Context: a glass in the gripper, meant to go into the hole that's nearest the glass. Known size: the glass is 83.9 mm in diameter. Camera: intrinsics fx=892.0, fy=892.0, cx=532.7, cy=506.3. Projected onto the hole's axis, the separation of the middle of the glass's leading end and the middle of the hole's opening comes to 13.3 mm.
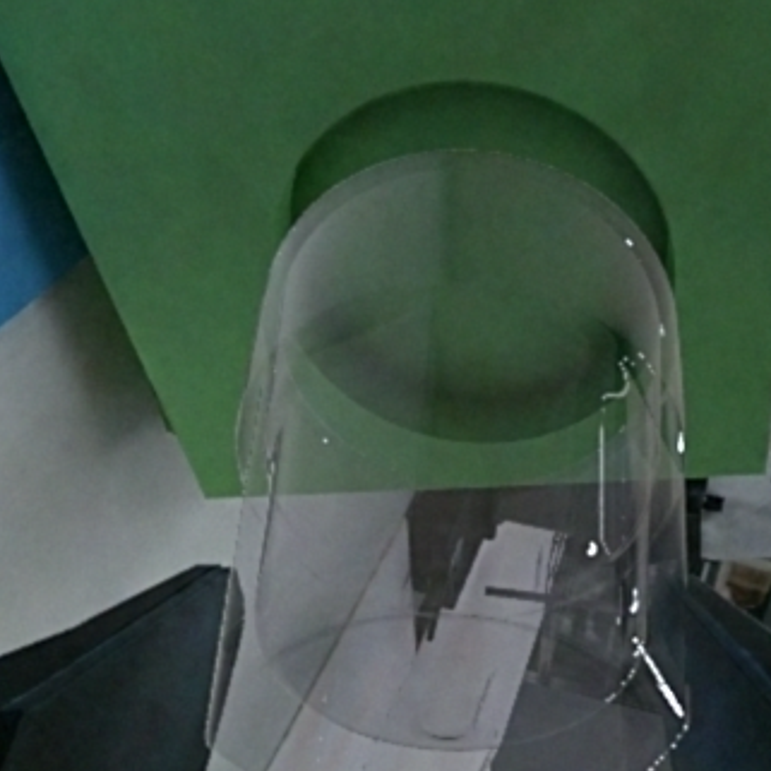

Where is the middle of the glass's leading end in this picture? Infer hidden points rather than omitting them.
[471, 347]
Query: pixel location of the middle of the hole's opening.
[473, 290]
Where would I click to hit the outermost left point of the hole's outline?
[271, 258]
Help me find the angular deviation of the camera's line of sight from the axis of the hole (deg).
30.9
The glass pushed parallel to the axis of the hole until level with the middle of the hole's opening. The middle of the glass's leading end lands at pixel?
[476, 312]
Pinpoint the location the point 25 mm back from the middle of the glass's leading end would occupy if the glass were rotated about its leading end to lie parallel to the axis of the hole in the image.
[461, 423]
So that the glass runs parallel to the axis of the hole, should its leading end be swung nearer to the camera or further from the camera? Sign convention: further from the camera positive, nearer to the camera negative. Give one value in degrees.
+0.5
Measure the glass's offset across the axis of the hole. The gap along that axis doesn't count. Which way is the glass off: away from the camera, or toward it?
away
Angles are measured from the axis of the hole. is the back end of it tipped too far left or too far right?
right
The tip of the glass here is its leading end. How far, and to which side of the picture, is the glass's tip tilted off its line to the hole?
2.2° to the left
